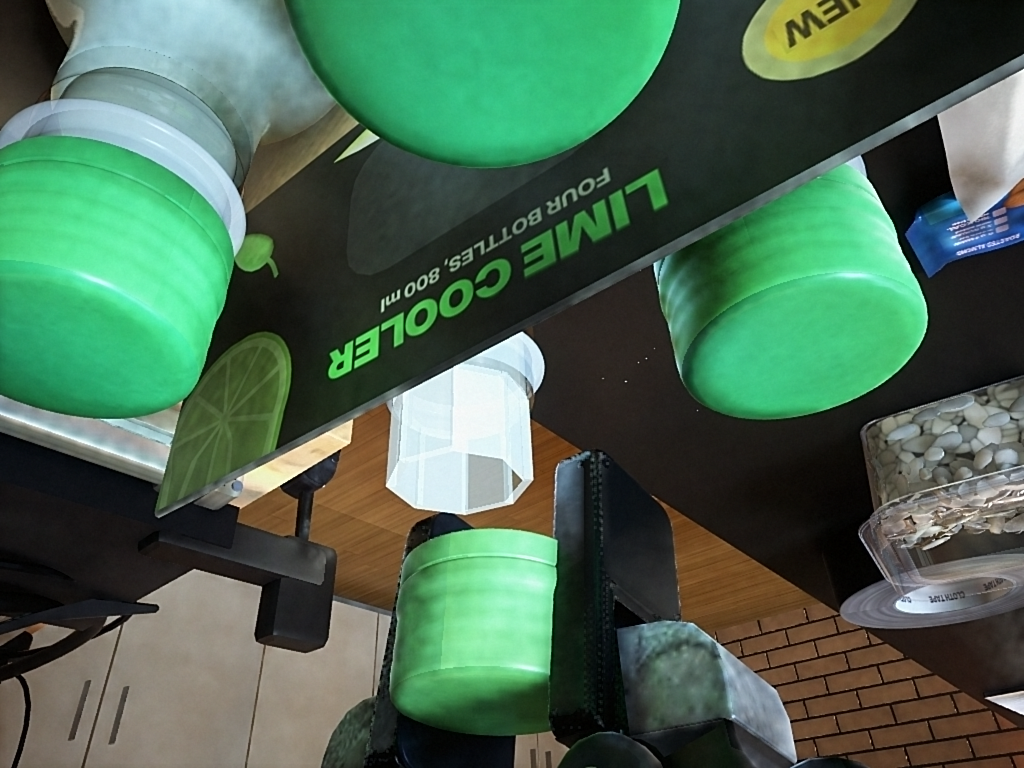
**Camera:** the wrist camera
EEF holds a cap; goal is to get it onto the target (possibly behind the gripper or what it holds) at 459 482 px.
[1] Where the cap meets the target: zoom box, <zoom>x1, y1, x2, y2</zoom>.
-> <zoom>310, 298, 780, 768</zoom>
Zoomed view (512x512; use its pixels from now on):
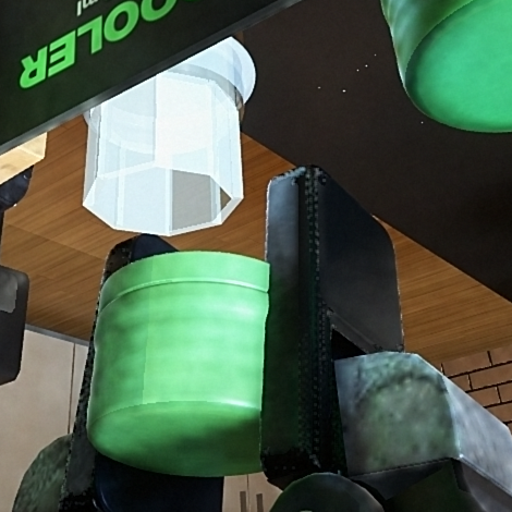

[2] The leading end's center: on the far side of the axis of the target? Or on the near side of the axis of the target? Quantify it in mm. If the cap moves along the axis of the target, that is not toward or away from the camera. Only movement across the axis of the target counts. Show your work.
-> Leading end at [204, 302], target at [162, 201]
Gap along the axis ≈ 12.2 mm
Pushed straight on, it lands at [202, 214]
Its miss has a component of 13.6 px to the far side
Scale that way ≈ 3.5 px/mm
Offset = 13.6 / 3.5 = 3.9 mm
Final answer: 3.9 mm to the far side

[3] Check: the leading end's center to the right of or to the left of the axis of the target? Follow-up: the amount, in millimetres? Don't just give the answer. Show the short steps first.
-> Leading end at [204, 302], target at [162, 201]
Gap along the axis ≈ 12.2 mm
Pushed straight on, it lands at [202, 214]
Its miss has a component of 39.4 px right
Scale that way ≈ 7.56 px/mm
Offset = 39.4 / 7.56 = 5.2 mm
Final answer: 5.2 mm right

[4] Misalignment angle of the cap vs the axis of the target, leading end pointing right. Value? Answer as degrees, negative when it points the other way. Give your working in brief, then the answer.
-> Leading end at [204, 302]
10 mm back along its center line: [201, 381]
If it were straight, that would be at [206, 384]
The difference has a component of 5.3 px left
At about 8.51 px/mm, that's 5.3 / 8.51 = 0.6 mm
Its back end leans asin(0.6 / 10) = 3° that way, so its leading end points right
Final answer: +3

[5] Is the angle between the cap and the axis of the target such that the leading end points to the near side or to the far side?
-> Far side
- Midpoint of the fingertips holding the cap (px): [247, 237]
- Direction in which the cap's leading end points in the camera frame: [0.02, -0.75, 0.66]
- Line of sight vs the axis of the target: 62°
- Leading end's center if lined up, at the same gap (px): [161, 291]
